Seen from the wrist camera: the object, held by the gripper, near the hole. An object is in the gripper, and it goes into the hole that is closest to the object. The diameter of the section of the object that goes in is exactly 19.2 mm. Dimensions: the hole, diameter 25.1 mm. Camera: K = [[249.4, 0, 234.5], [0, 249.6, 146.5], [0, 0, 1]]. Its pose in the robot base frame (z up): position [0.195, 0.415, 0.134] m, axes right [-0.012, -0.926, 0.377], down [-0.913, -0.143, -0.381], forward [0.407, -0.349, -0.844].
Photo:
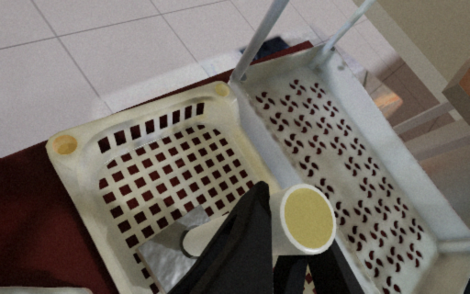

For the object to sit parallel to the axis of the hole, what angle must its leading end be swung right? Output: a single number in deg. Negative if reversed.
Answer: 0.2
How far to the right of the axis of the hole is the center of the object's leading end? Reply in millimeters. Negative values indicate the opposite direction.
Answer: -3
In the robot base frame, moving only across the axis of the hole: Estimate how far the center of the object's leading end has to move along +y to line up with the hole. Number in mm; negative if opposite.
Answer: -3
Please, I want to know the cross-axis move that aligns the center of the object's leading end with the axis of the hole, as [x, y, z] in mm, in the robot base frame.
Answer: [0.9, -3.2, 0.0]
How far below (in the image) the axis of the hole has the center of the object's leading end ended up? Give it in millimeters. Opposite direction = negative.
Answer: 1
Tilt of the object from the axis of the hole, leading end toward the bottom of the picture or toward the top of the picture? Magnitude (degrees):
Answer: Up, 0.3°
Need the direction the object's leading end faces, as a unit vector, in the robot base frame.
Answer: [0.00, 0.00, -1.00]
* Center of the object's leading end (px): (192, 242)
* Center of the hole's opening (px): (195, 241)
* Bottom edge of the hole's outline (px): (194, 259)
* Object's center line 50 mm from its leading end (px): (212, 238)
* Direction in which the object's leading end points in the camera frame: [-0.38, 0.38, 0.84]
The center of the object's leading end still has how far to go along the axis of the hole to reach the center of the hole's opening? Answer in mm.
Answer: Can't tell exactly from nearly end-on: roughly 0 to 16 mm. A side view would help.
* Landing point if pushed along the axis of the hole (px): (191, 242)
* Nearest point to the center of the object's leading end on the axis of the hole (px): (196, 241)
